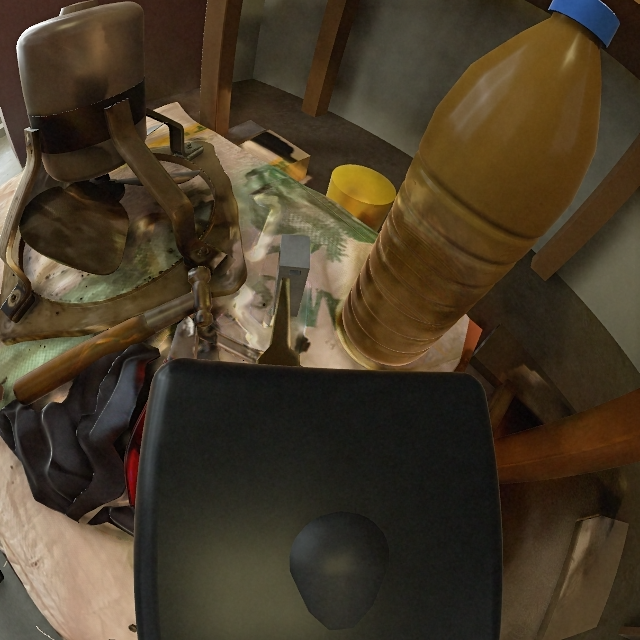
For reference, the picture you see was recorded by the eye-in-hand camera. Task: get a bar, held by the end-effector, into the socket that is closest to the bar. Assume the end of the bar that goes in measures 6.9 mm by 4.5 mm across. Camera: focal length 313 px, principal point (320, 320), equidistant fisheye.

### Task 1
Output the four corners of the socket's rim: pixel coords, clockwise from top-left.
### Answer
(289, 269), (301, 270), (300, 275), (289, 274)

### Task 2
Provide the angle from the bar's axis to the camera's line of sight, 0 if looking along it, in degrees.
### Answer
54°

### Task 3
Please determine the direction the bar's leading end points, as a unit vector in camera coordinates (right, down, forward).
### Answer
[0.00, -0.87, 0.49]

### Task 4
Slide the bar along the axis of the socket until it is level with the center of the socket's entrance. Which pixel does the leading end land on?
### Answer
(285, 266)

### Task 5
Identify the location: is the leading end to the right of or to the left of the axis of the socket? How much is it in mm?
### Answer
Left, 6.6 mm

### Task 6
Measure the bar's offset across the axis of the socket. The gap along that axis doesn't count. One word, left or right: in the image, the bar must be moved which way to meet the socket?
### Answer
right

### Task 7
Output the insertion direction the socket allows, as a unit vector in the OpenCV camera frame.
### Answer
[-0.02, -0.87, 0.50]

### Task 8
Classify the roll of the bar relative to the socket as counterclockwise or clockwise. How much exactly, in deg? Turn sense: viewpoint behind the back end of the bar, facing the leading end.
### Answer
Hard to tell from this view: probably between 38° clockwise and 1° counterclockwise. A closer look or another angle would help.

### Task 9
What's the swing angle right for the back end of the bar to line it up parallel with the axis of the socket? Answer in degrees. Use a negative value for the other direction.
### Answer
1

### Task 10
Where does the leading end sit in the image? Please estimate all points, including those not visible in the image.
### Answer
(285, 279)

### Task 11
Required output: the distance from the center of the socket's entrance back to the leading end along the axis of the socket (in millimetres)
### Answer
11.4 mm

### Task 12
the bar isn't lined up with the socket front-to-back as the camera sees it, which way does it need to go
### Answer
back, away from the camera

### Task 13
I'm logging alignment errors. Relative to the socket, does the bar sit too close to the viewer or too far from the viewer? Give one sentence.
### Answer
It sits too close to the viewer.

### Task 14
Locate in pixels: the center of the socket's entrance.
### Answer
(295, 272)
